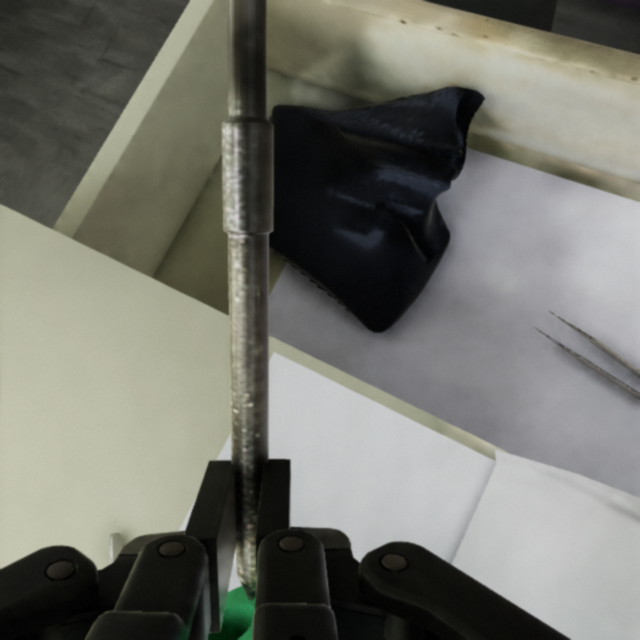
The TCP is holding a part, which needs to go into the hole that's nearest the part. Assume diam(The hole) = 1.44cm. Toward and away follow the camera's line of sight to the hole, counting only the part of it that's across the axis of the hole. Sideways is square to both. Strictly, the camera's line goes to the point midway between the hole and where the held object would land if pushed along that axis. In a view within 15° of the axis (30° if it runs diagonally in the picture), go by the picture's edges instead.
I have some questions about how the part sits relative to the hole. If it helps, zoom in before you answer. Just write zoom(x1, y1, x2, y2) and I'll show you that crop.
zoom(120, 430, 330, 640)
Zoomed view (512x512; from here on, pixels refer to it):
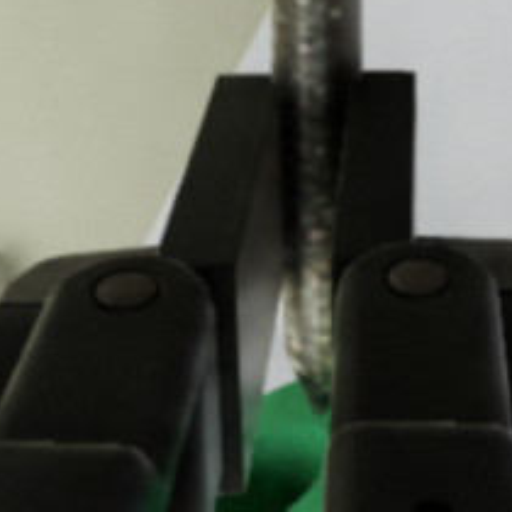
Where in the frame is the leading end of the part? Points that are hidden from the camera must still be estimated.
(319, 412)
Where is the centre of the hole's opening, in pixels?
(268, 475)
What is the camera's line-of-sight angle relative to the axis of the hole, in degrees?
59
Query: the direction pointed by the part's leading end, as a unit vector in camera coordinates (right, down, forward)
[-0.02, 0.97, 0.22]
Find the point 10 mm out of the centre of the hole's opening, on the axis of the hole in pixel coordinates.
(224, 401)
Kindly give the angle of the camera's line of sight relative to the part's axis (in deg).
53
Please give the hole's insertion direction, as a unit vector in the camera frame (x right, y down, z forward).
[0.42, 0.88, 0.22]
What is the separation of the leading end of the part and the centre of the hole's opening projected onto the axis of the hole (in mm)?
1.1
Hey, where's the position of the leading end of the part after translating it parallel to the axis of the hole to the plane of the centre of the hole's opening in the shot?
(324, 420)
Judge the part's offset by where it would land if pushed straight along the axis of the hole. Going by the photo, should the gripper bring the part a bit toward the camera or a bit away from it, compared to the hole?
A bit toward the camera, 2.2 mm.
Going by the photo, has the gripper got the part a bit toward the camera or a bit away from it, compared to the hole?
A bit away from the camera, 2.2 mm.
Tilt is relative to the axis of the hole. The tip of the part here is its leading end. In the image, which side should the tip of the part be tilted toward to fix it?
Right
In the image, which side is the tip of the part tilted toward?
Left
